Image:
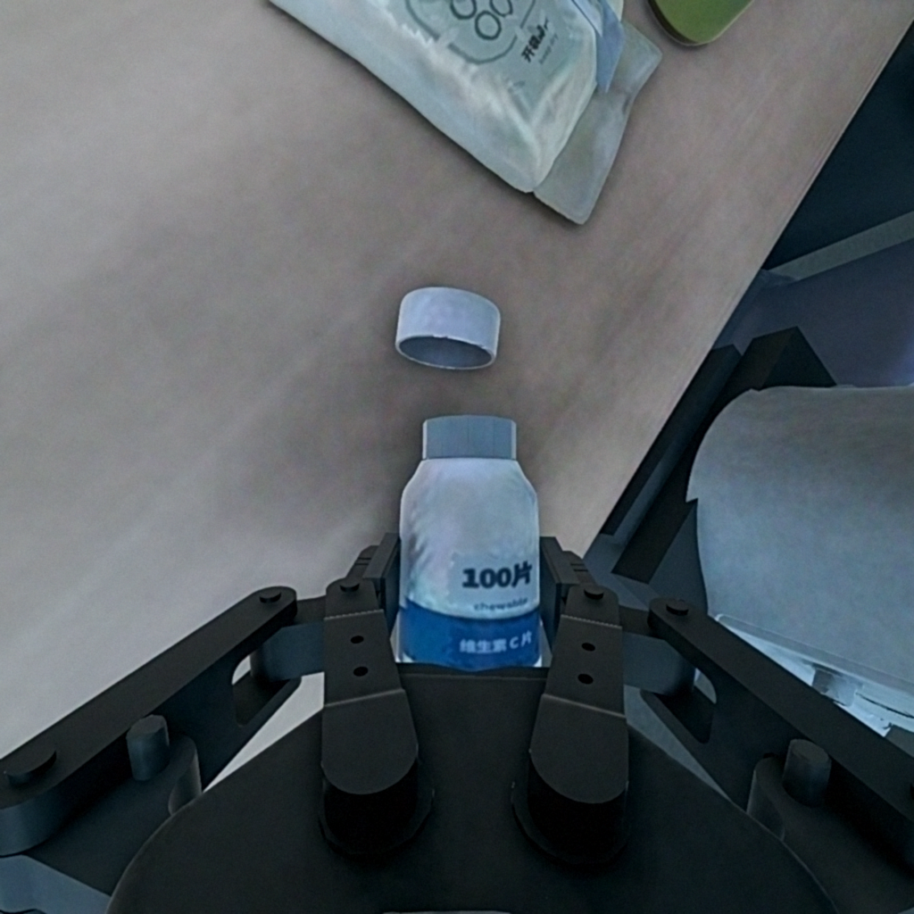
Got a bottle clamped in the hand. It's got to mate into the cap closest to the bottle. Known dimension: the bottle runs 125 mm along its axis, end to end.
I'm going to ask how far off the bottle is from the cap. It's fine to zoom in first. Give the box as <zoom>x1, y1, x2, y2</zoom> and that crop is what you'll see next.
<zoom>250, 210, 750, 710</zoom>
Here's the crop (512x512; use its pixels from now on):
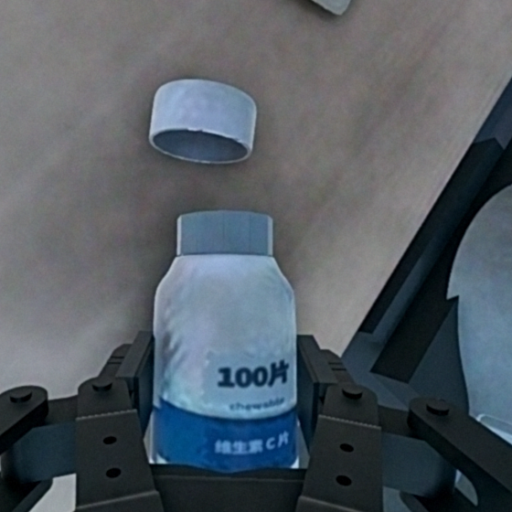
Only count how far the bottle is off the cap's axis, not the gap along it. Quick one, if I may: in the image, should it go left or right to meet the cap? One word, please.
left
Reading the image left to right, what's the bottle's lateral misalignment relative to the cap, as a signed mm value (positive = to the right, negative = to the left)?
+12.0 mm
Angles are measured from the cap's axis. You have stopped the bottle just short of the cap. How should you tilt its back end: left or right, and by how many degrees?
Left, 7°
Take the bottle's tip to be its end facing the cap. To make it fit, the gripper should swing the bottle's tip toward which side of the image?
Right
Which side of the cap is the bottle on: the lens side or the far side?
the lens side
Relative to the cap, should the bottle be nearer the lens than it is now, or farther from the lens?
Farther
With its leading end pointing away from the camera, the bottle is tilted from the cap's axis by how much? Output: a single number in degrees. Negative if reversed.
1
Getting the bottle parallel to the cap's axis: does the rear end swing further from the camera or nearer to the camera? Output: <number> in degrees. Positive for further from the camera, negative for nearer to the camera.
1
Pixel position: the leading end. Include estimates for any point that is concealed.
(224, 219)
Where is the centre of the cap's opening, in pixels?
(200, 147)
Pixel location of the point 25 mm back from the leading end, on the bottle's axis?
(224, 289)
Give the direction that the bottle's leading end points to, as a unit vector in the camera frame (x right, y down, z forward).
[0.01, -1.00, 0.09]
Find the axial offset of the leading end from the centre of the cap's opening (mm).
25.3
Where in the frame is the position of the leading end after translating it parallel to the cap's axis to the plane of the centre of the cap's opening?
(233, 149)
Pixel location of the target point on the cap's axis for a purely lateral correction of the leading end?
(191, 215)
